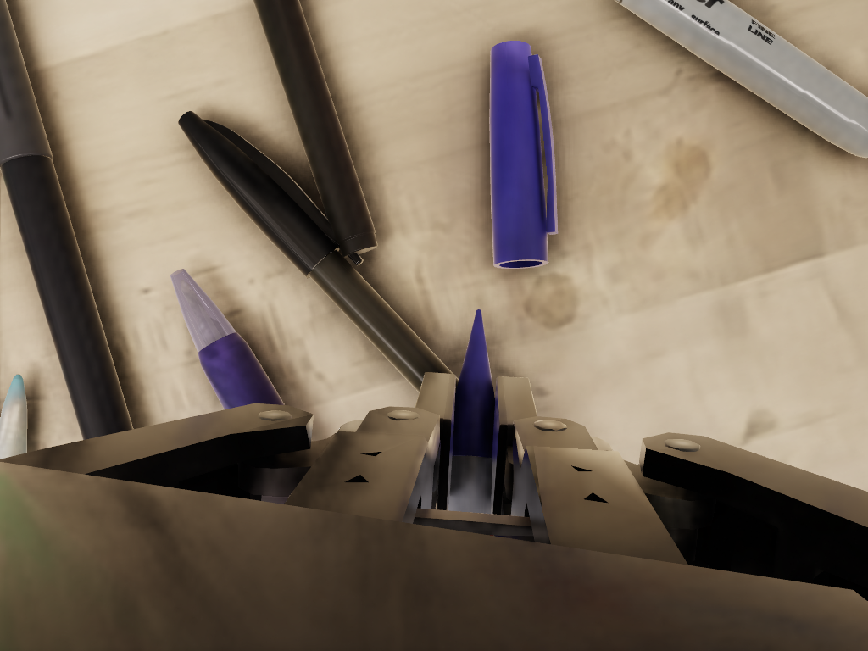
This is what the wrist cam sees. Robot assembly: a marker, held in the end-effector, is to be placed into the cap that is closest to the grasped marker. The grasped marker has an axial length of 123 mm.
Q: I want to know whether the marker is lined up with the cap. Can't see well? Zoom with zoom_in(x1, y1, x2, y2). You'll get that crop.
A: zoom_in(380, 230, 580, 430)
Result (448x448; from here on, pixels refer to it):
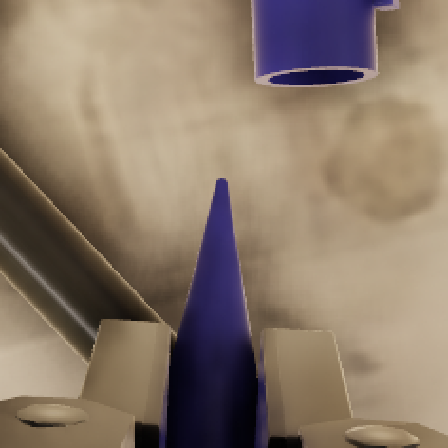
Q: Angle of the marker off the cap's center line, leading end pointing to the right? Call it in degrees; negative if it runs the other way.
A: 5
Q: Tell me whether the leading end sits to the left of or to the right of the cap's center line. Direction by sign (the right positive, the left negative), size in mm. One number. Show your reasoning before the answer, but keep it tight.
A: Leading end at (222, 179), cap at (316, 77)
Gap along the axis ≈ 9.3 mm
Pushed straight in, it lands at (217, 83)
Its miss has a component of 98.6 px to the left
Scale that way ≈ 10.36 px/mm
Offset = 98.6 / 10.36 = 9.5 mm
Answer: -9.5
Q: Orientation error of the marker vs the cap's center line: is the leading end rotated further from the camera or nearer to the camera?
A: Further
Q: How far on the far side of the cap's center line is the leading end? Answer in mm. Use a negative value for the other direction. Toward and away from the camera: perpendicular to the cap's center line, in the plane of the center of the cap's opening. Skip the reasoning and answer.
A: 0.7
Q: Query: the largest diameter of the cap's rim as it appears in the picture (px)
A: 98 px
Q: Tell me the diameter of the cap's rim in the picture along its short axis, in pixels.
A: 15 px
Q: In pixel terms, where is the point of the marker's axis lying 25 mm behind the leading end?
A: (209, 436)
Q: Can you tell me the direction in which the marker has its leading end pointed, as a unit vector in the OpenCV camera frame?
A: [0.06, -0.96, 0.27]
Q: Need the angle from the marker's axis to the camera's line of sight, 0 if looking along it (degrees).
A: 73°
